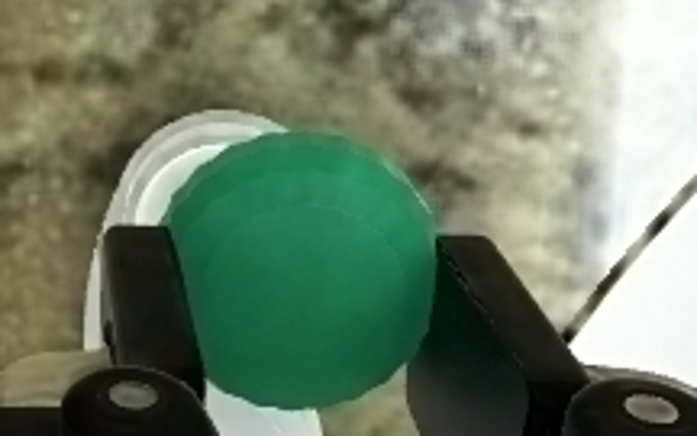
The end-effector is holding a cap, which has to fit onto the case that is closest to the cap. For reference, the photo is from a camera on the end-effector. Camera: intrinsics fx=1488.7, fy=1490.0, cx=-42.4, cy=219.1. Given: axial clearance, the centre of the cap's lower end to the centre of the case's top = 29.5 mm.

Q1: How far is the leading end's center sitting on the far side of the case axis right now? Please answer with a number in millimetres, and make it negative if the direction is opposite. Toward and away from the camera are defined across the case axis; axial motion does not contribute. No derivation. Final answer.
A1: -3
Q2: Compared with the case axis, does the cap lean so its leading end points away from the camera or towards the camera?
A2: towards
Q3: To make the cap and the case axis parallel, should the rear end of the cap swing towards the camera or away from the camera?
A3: towards
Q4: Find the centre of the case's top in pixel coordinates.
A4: (223, 231)
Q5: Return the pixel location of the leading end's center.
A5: (291, 261)
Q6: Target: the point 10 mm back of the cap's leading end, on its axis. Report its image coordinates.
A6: (301, 297)
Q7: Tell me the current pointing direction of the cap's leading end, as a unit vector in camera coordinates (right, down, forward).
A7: [0.10, -0.36, 0.93]
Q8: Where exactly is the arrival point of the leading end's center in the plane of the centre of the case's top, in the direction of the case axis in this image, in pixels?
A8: (275, 198)
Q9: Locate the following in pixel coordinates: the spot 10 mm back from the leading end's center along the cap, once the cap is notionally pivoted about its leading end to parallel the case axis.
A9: (298, 288)
